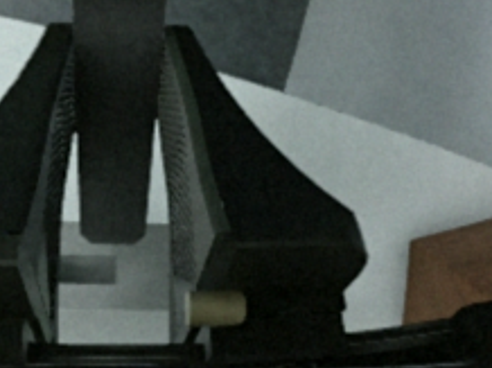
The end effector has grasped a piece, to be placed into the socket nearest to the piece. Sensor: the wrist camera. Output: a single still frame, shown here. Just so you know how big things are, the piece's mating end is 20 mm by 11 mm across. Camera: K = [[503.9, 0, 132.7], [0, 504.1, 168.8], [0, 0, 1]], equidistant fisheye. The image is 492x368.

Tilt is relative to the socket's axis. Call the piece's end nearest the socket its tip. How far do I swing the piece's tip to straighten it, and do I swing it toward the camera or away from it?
4°, away from the camera
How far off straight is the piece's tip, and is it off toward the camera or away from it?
4°, toward the camera
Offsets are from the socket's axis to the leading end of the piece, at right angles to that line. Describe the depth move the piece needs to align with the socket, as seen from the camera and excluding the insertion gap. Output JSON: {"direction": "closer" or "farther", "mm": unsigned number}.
{"direction": "closer", "mm": 2}
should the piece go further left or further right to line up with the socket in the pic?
further left
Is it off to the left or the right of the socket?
right
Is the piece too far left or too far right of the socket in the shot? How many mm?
Right, 8 mm
